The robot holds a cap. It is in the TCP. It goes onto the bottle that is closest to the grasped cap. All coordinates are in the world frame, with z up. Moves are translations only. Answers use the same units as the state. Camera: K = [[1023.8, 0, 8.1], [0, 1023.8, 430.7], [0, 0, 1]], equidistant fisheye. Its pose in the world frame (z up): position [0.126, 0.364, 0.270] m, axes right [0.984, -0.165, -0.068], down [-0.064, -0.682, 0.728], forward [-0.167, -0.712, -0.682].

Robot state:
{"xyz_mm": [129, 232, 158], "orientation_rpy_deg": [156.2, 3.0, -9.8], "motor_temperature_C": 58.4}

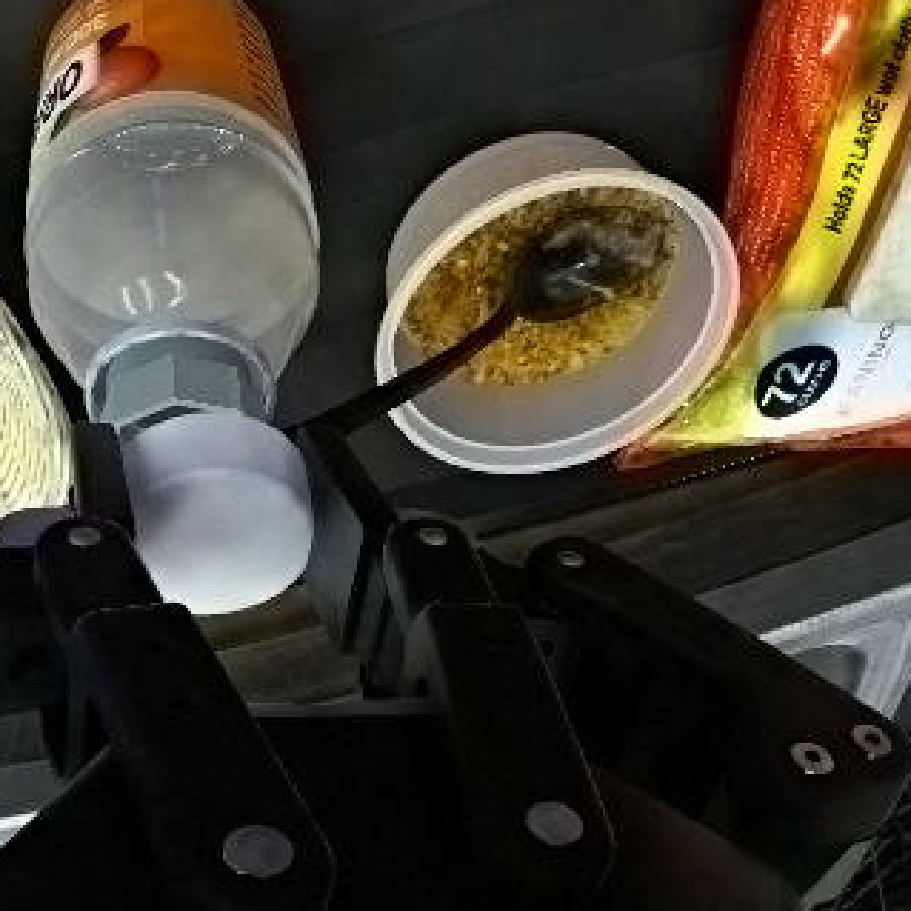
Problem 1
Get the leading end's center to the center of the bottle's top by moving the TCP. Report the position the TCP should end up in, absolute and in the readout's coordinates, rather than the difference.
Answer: [126, 236, 155]
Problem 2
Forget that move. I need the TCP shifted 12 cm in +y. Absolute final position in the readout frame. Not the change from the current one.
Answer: [129, 352, 158]
